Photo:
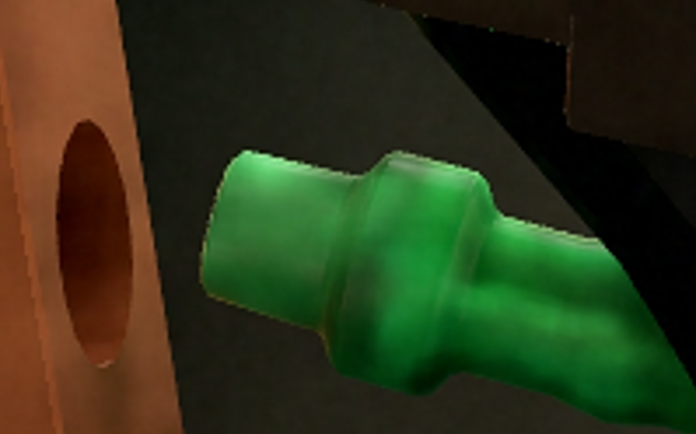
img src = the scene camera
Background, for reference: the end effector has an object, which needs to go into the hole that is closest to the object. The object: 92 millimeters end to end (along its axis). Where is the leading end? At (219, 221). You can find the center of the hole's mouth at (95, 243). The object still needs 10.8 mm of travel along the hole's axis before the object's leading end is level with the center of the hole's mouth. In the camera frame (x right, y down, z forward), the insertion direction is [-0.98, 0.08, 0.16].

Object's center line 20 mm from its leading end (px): (453, 283)
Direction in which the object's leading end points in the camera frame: [-0.97, -0.26, 0.02]
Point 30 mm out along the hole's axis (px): (446, 213)
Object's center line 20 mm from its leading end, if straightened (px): (454, 201)
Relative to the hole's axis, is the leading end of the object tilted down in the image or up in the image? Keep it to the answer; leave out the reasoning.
Up
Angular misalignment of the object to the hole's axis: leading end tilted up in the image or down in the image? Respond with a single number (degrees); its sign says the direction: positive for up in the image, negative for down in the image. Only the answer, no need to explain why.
20
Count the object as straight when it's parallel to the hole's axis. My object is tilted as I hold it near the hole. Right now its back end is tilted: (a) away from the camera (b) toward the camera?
a
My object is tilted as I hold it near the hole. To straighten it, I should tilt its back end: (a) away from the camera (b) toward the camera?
b
